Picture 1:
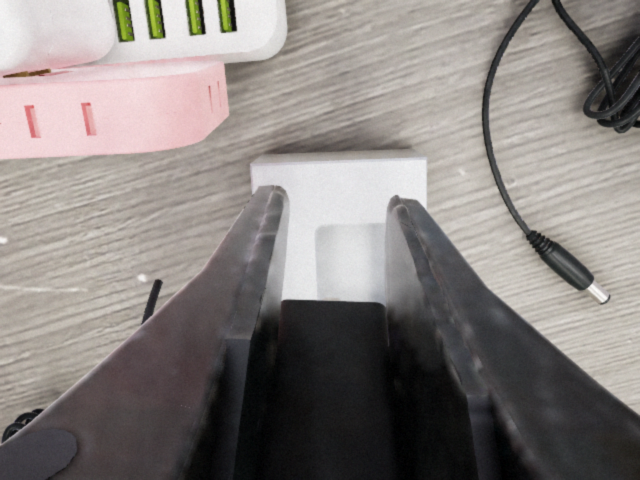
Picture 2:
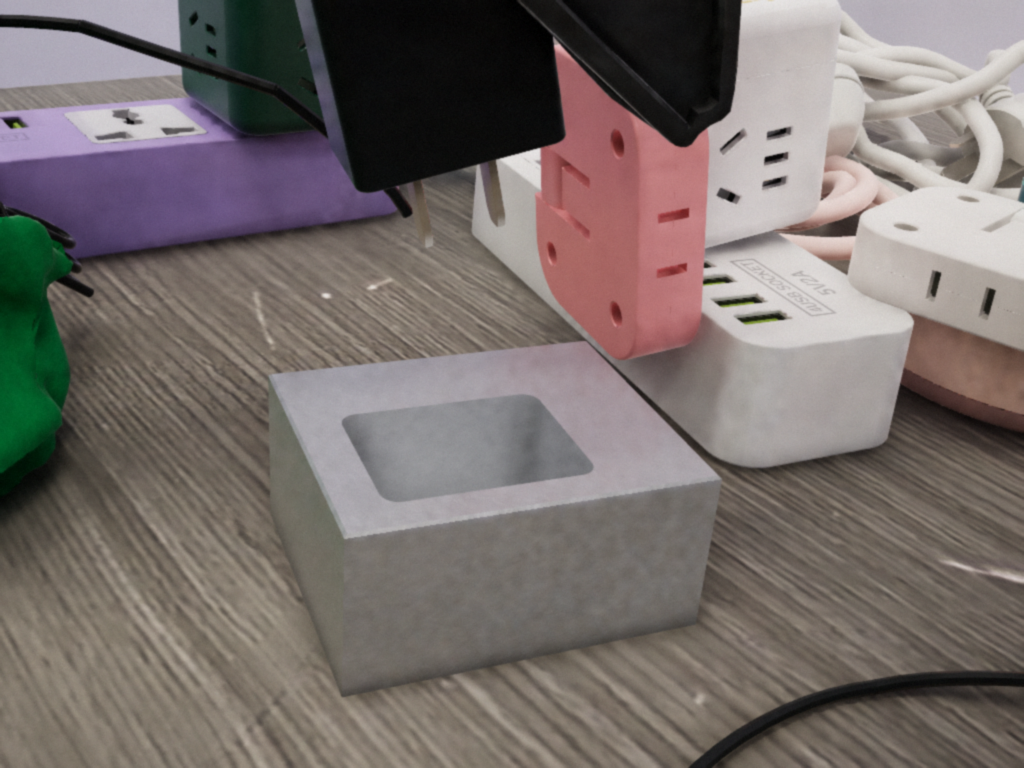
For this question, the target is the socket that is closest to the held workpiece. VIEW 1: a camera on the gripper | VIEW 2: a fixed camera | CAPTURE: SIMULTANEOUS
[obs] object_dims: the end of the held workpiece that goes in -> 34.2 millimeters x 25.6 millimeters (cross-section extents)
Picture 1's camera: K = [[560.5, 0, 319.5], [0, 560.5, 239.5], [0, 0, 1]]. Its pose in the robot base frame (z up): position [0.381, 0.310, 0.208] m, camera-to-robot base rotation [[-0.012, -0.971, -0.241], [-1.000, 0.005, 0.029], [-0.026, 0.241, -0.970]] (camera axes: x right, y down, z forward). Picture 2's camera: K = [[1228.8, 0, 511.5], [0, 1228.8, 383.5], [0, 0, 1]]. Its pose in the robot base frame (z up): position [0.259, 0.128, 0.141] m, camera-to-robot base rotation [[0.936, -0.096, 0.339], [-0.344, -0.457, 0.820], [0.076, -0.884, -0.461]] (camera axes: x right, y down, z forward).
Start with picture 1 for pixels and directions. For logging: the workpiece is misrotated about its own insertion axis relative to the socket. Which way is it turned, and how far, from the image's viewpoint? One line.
clockwise 4 degrees

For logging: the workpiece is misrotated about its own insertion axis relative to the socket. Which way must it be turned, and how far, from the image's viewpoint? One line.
counterclockwise 4 degrees

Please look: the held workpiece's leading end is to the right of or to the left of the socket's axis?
Left

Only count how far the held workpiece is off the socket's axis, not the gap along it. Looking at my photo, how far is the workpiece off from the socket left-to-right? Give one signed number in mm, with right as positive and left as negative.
-9.7 mm

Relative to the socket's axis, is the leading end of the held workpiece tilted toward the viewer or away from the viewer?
Toward

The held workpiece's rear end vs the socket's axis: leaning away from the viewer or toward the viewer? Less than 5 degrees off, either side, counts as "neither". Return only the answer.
Away

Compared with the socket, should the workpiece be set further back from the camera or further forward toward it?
Further back

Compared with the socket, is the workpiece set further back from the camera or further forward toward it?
Further forward

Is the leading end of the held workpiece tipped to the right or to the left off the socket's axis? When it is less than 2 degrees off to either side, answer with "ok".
ok

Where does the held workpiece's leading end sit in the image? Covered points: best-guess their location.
x=330, y=319

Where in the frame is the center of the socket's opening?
x=361, y=280

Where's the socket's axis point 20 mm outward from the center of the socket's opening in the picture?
x=364, y=301

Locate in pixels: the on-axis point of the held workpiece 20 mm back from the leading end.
x=329, y=368

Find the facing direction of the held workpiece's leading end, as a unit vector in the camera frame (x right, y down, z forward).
[0.03, -0.46, 0.89]

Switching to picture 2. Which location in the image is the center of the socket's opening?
x=465, y=443

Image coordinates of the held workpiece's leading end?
x=462, y=233

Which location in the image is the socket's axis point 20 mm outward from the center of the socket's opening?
x=472, y=340

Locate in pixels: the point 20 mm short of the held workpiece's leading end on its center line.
x=441, y=120

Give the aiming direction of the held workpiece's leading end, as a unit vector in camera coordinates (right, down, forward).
[0.15, 0.84, 0.52]

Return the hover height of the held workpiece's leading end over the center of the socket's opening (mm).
35.3

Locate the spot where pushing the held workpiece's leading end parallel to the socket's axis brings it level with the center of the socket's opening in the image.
x=451, y=416

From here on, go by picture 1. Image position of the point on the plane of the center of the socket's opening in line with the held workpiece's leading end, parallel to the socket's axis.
x=331, y=278
